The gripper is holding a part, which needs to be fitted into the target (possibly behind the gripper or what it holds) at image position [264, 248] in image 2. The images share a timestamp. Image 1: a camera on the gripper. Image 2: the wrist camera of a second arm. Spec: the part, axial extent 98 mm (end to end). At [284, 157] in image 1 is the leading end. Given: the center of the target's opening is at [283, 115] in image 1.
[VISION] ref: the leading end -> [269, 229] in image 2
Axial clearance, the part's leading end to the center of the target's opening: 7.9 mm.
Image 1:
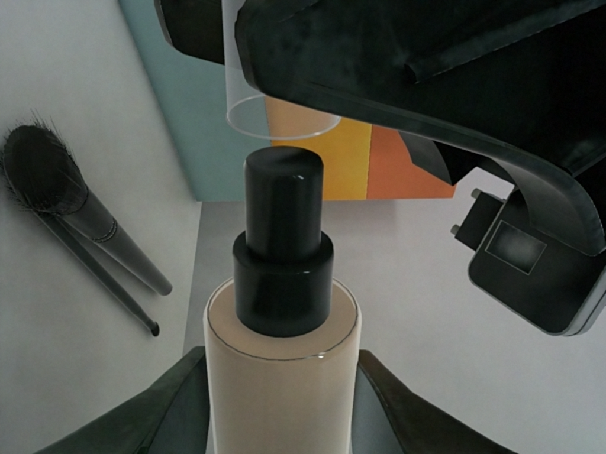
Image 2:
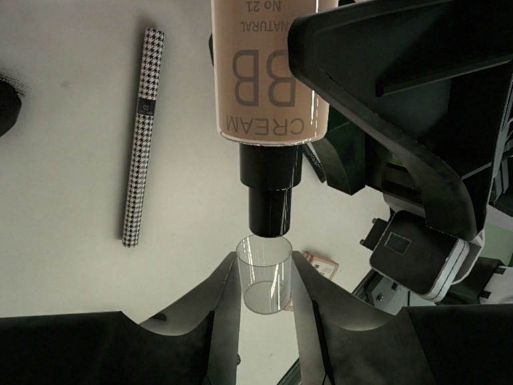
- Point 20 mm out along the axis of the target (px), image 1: [284, 201]
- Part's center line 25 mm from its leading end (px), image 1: [283, 261]
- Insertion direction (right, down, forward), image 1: [0.01, -0.82, -0.57]
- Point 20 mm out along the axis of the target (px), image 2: [261, 204]
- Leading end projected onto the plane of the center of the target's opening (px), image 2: [269, 245]
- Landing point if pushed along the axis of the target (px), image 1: [283, 121]
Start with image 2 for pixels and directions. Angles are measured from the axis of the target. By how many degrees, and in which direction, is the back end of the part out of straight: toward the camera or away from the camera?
4°, away from the camera
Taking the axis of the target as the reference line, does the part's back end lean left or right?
Right
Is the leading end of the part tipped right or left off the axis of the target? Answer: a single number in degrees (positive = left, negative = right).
3
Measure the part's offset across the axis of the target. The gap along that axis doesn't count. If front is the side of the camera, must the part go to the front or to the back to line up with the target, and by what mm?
To the front, 1.7 mm.
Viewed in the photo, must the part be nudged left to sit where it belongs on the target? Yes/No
Yes
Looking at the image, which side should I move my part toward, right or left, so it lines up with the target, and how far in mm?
Left, 2.4 mm
